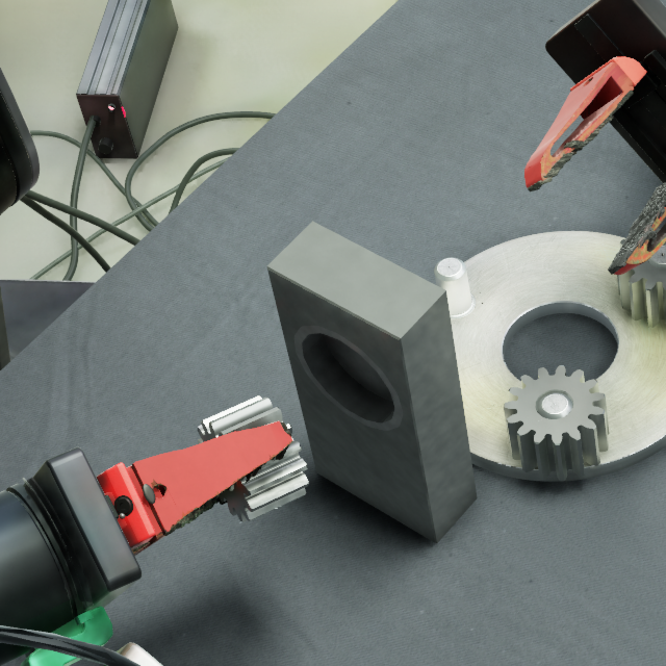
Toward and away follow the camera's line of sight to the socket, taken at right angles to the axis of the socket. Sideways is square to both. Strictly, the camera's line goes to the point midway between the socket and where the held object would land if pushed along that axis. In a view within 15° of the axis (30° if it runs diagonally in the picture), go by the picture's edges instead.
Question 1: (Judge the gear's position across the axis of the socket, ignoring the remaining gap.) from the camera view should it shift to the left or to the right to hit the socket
to the right

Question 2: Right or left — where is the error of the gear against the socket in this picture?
Left

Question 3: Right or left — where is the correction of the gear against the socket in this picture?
Right

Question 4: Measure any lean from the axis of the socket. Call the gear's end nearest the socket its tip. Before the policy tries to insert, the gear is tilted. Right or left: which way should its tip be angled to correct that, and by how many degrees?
Left, 21 degrees
